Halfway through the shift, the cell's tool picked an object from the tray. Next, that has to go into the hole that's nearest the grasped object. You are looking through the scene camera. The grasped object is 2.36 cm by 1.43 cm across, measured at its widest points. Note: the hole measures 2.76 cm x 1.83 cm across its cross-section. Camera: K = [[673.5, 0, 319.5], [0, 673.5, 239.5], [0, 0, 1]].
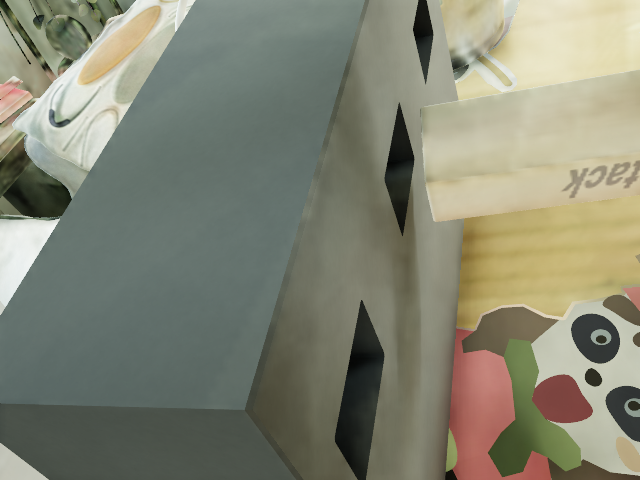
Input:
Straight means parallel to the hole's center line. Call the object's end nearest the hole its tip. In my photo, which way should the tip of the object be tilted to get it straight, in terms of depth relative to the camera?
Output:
Away from the camera

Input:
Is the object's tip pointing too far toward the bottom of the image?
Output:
Yes
